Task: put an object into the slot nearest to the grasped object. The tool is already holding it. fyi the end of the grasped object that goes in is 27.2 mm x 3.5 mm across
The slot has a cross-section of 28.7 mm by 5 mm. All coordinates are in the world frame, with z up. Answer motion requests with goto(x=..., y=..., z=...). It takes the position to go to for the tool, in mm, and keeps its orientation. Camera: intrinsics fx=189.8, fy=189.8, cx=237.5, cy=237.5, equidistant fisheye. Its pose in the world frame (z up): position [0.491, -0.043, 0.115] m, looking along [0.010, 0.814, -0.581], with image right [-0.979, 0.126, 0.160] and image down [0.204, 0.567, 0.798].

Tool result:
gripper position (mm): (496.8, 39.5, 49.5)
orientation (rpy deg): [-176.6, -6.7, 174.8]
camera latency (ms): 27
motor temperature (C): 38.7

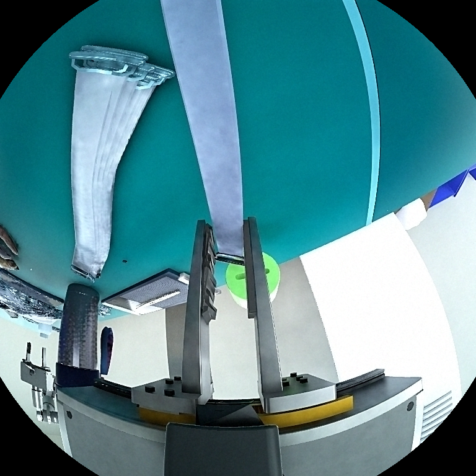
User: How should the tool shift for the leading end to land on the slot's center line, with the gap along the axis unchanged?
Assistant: goto(x=482.7, y=39.7, z=50.5)
